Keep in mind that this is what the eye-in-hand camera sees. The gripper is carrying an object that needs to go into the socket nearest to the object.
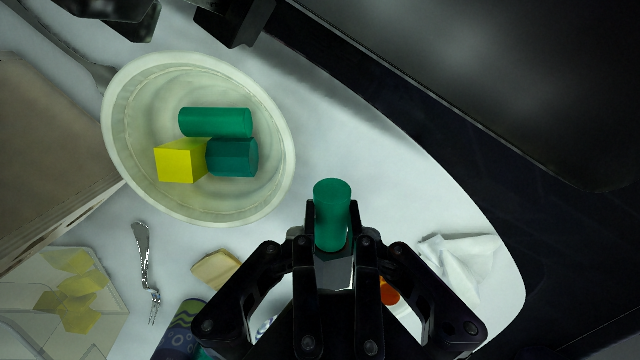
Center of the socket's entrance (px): (330, 241)
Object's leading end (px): (330, 238)
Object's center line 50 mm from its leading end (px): (331, 199)
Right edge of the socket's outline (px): (347, 242)
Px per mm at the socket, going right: 1.1
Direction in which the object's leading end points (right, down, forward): [0.00, 0.76, 0.65]
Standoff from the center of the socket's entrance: 3.6 mm
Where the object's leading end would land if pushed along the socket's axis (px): (329, 241)
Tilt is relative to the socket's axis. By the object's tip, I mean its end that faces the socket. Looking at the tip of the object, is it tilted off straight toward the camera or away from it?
Away
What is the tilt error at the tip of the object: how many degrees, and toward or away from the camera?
12° away from the camera
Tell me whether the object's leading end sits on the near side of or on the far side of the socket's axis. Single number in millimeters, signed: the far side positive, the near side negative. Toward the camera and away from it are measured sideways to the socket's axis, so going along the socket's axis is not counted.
-0.6
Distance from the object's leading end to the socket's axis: 0.7 mm
